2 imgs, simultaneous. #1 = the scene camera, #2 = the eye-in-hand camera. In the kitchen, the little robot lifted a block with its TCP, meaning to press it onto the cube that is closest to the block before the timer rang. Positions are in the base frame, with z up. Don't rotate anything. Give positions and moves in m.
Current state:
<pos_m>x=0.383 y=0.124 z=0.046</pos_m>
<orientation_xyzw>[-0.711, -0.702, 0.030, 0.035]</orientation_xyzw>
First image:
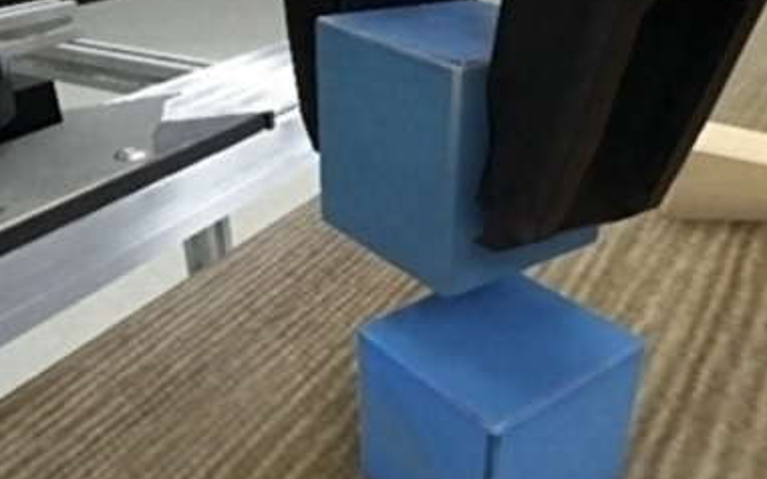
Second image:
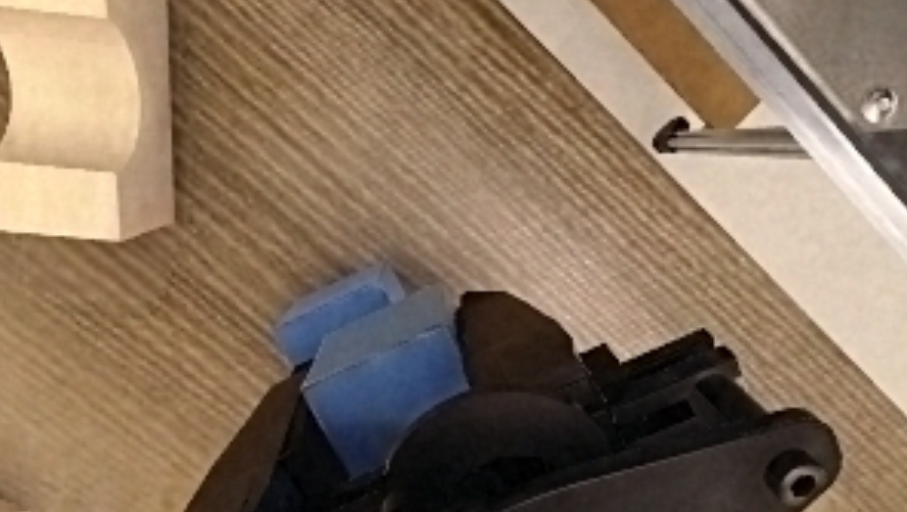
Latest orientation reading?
[-0.711, -0.702, 0.030, 0.035]

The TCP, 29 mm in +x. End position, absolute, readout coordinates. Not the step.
x=0.412 y=0.124 z=0.046
